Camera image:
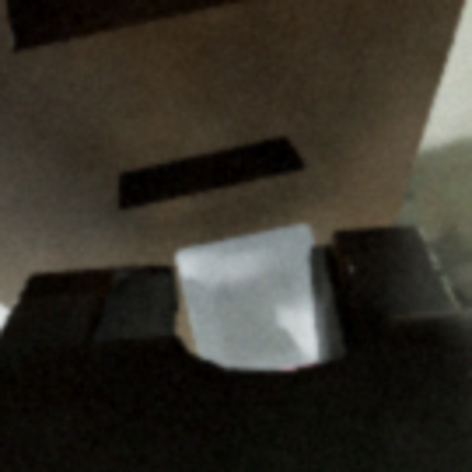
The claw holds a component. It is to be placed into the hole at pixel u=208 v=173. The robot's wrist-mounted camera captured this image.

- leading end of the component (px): (242, 240)
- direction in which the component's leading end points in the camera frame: [-0.21, -0.95, -0.21]
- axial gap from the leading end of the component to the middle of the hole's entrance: 3.8 mm
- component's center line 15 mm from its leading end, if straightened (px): (270, 369)
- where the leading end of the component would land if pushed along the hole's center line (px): (234, 209)

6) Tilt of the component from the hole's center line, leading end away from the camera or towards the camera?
towards

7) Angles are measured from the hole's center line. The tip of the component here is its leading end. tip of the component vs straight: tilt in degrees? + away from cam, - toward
-26°

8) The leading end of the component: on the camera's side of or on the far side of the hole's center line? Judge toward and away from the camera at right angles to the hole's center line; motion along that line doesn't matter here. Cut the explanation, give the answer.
far side
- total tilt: 26°
